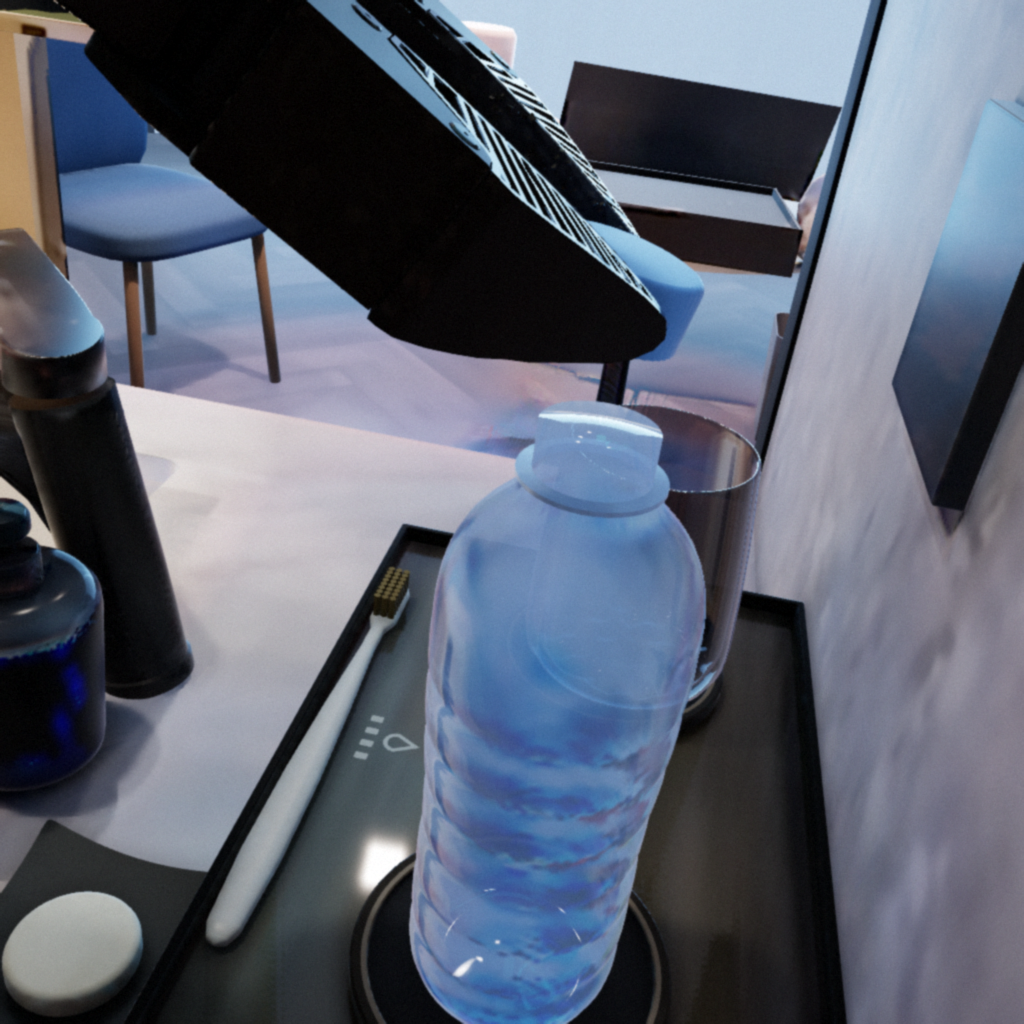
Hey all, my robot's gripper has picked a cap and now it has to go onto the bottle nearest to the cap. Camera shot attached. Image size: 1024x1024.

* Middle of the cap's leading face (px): (601, 320)
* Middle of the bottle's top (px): (600, 427)
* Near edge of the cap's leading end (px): (596, 347)
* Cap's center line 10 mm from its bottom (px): (622, 272)
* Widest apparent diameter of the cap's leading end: 161 px
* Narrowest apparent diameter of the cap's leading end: 48 px
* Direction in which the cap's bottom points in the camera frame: [-0.35, 0.81, 0.48]
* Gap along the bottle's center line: 22.6 mm
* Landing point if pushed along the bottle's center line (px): (583, 429)
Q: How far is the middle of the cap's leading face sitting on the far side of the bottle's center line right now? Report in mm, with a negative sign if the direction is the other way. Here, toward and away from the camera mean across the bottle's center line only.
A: -2.0
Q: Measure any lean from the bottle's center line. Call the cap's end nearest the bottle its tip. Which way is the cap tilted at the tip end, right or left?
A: Left
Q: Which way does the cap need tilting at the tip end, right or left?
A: Right
